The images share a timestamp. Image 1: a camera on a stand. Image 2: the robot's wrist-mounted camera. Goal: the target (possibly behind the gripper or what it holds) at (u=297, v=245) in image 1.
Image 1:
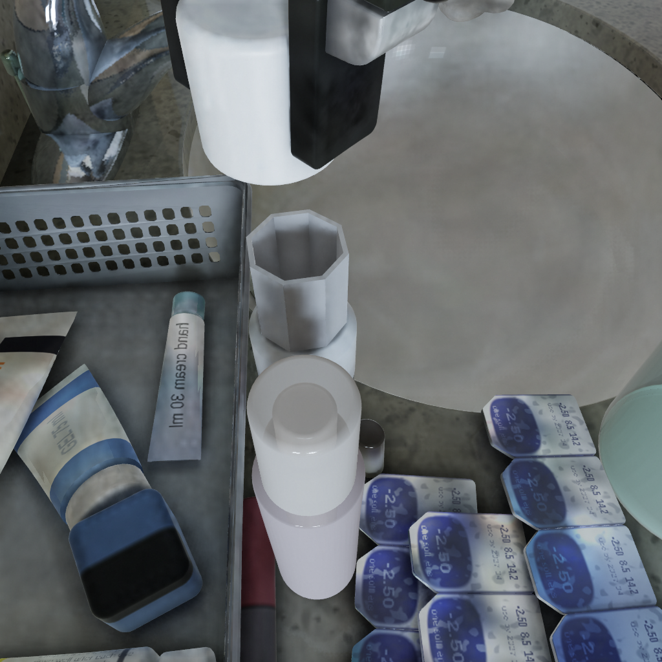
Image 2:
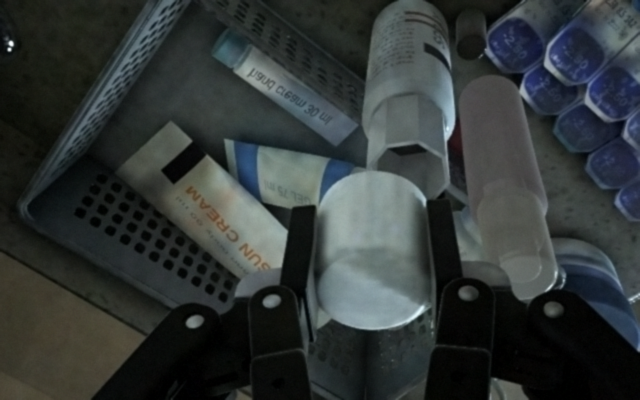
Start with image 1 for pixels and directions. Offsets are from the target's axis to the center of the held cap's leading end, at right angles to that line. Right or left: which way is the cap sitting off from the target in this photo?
left
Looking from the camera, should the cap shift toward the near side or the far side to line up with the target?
Near side
